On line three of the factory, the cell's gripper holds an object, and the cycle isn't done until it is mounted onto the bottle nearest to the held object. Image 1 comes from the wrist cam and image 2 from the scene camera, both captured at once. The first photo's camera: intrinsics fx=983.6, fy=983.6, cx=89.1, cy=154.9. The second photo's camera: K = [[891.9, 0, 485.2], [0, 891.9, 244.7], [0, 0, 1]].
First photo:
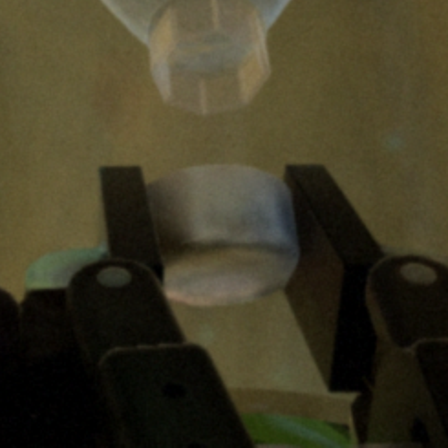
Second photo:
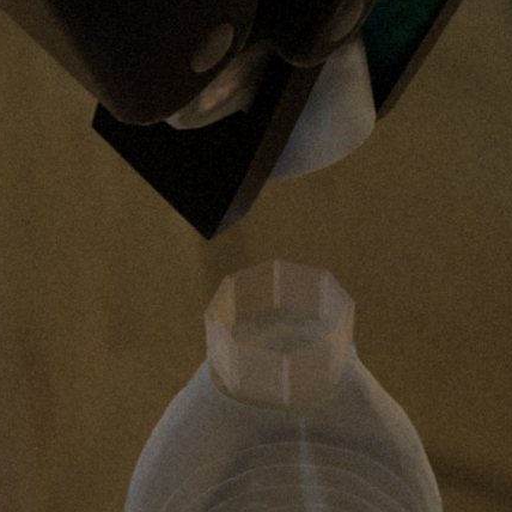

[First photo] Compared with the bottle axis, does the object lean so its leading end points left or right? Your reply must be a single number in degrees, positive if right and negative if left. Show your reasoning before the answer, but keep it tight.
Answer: Leading end at [210, 201]
10 mm back along its center line: [215, 254]
If it were straight, that would be at [215, 247]
The difference has a component of 0.1 px right
At about 6.01 px/mm, that's 0.1 / 6.01 = 0.0 mm
Its back end leans asin(0.0 / 10) = 0° that way
So: 0
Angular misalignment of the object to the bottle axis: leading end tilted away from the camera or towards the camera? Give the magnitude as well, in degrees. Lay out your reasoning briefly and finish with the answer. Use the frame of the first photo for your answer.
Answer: If it were straight, the object would be seen about 50° from end-on
It's seen about 62° from end-on
Its back end leans 62 - 50 = 12° away from the camera, so its leading end points towards the camera
So: Towards, 12°
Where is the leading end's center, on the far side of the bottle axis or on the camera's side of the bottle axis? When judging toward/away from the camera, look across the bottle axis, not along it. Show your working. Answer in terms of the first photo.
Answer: The first photo: leading end at [210, 201], bottle at [210, 73]
The second photo: leading end at [275, 134], bottle at [281, 306]
Let g be the gap along the axis, d the offset away from the first photo's camera, and s the offset to the right in the first photo
s ≈ -2.2 mm
In the first photo it looks 22.1 mm out along the axis: 0.67 g + 0.74 d + 0.01 s = 22.1
In the second photo it looks -0.8 mm across the axis (right is positive): -0.86 d - 0.51 s = -0.8
Solving: g = 30.5 mm, d = 2.2 mm
So: Far side
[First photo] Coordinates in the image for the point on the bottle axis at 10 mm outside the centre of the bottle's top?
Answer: [214, 109]
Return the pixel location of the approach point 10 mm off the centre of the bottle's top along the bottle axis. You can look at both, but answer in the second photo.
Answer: [281, 259]
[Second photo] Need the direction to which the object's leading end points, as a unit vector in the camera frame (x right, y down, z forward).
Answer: [0.06, 0.82, 0.57]
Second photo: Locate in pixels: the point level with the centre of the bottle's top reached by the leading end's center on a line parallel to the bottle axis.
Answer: [276, 293]
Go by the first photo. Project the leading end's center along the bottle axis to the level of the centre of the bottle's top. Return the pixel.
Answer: [199, 83]
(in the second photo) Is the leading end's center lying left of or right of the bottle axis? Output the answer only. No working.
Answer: Left
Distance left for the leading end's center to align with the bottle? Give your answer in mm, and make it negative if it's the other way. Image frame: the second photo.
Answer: -0.8
